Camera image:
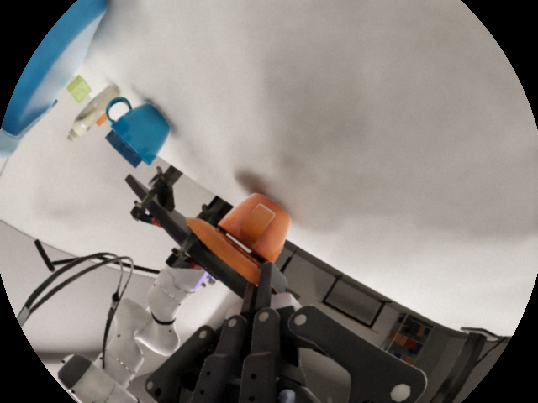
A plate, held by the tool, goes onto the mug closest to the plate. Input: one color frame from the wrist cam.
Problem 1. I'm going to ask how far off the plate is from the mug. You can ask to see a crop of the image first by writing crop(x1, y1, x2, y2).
crop(180, 200, 300, 320)
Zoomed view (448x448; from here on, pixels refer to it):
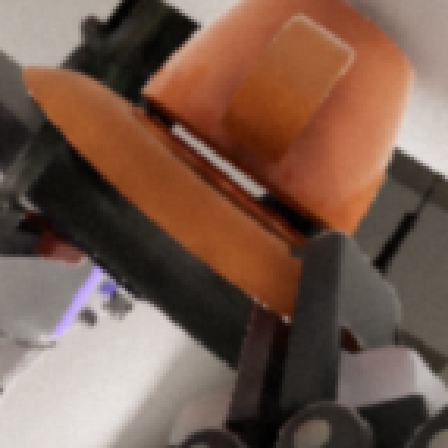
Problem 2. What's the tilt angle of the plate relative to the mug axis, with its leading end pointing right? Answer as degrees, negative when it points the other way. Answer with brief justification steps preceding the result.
Leading end at [230, 182]
10 mm back along its center line: [201, 218]
If it were straight, that would be at [203, 220]
The difference has a component of 2.5 px left
At about 4.69 px/mm, that's 2.5 / 4.69 = 0.5 mm
Its back end leans asin(0.5 / 10) = 3° that way, so its leading end points right
So: 3
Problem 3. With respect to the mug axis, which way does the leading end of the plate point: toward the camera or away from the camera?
toward
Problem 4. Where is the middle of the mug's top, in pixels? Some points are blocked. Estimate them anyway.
[242, 169]
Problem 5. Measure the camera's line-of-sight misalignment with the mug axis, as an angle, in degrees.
88°
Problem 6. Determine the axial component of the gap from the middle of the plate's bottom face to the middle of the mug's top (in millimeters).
4.2 mm
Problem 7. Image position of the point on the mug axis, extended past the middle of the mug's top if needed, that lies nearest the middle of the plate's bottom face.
[231, 183]
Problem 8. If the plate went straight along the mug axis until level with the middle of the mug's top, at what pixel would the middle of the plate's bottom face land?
[242, 167]
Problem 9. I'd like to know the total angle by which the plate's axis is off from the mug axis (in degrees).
4°
